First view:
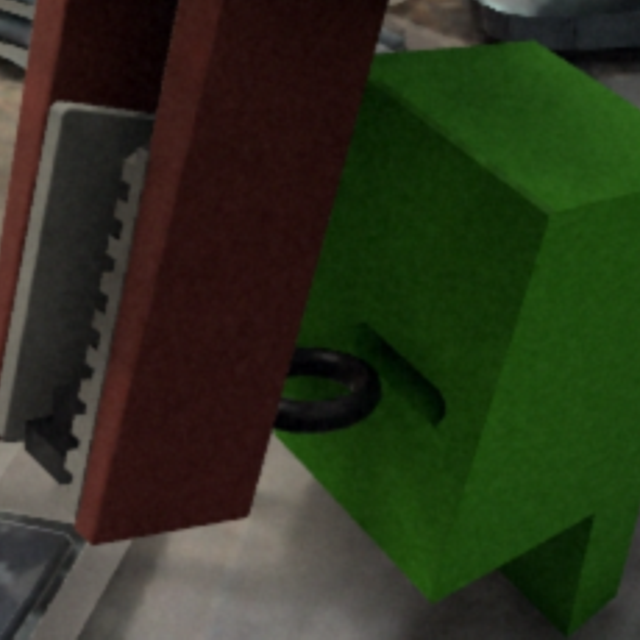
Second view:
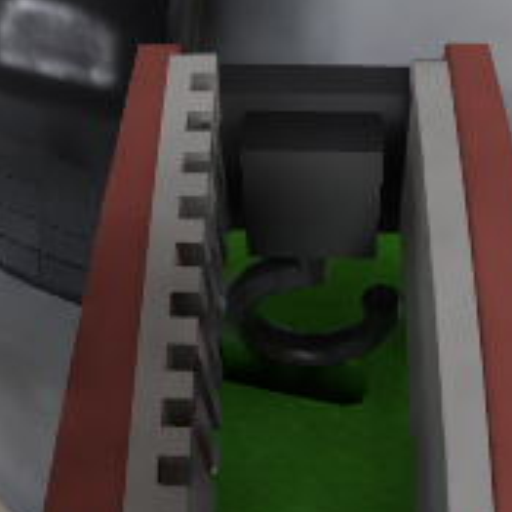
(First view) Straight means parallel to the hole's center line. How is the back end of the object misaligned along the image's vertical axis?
Tilted up

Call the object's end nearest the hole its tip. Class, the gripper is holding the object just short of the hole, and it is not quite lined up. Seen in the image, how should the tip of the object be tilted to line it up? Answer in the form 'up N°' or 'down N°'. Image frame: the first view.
up 2°

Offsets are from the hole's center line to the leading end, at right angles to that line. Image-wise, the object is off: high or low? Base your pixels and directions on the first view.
High

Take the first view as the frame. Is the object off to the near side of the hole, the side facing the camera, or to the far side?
far

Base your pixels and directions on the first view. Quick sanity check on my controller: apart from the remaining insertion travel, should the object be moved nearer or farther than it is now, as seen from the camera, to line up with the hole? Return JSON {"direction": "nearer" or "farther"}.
{"direction": "nearer"}

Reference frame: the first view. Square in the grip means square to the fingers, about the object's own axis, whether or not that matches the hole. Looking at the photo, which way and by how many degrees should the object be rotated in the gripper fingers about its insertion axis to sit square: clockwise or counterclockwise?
counterclockwise, 2°

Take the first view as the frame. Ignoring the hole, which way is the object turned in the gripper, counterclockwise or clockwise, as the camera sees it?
It's turned clockwise in the gripper.

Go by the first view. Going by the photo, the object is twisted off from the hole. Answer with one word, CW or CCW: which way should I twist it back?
CW

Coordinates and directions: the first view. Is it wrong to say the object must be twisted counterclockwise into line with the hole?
Yes

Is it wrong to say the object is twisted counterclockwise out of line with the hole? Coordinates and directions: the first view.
No
